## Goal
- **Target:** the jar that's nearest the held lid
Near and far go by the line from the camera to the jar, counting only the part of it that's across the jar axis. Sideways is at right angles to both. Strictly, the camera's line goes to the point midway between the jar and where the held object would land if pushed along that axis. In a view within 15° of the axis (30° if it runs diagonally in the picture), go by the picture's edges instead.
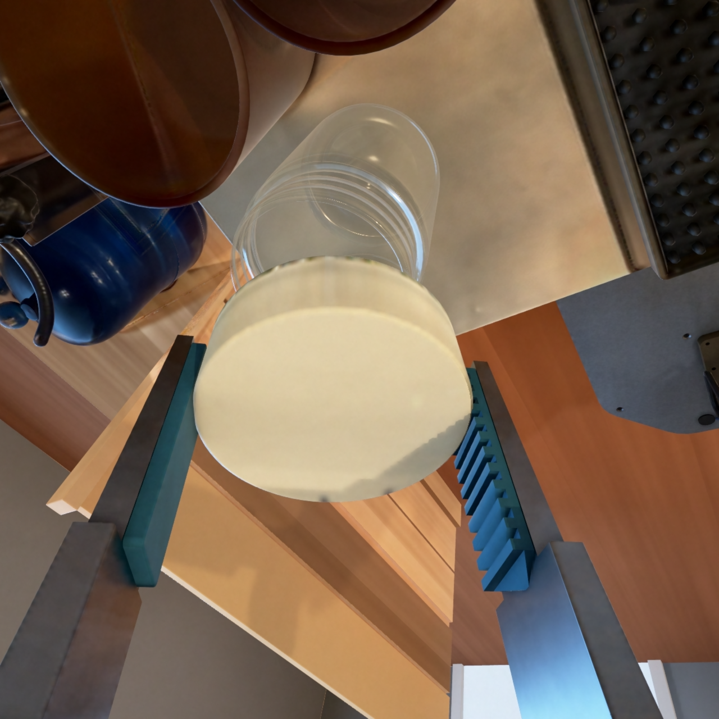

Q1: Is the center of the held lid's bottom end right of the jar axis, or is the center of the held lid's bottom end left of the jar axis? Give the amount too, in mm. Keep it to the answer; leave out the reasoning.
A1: right, 12.2 mm
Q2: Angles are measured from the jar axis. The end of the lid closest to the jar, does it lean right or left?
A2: It leans left.
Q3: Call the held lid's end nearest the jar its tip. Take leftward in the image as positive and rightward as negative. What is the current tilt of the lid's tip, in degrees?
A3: 12.2°
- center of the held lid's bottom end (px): [334, 363]
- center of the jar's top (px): [318, 286]
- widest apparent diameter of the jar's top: 189 px
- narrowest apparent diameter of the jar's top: 155 px
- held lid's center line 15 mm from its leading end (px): [334, 406]
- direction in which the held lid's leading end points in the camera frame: [-0.04, -0.64, 0.76]
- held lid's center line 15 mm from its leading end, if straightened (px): [320, 405]
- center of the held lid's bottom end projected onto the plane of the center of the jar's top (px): [357, 299]
